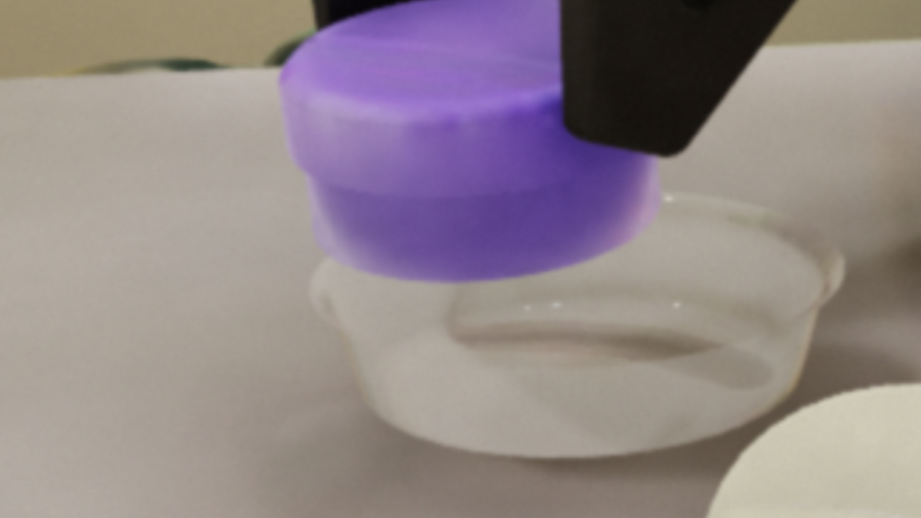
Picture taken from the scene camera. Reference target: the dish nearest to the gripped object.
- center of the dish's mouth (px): (576,272)
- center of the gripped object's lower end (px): (486,211)
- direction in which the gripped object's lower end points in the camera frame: [0.08, 0.92, 0.38]
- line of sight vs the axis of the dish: 70.7°
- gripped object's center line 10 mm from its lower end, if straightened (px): (481,121)
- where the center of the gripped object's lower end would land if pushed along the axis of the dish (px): (492,310)
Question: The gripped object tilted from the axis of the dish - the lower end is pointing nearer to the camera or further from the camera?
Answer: further
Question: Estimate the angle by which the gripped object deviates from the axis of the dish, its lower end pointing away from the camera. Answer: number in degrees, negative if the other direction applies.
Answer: 3.9
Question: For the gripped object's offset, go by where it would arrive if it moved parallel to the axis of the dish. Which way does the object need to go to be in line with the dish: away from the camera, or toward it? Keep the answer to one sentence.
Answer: It needs to go away from the camera.
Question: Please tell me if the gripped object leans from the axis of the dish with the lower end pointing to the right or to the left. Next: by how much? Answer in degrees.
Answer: 2.4° right
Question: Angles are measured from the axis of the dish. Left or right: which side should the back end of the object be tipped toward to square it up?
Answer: Right
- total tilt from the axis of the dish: 4.6°
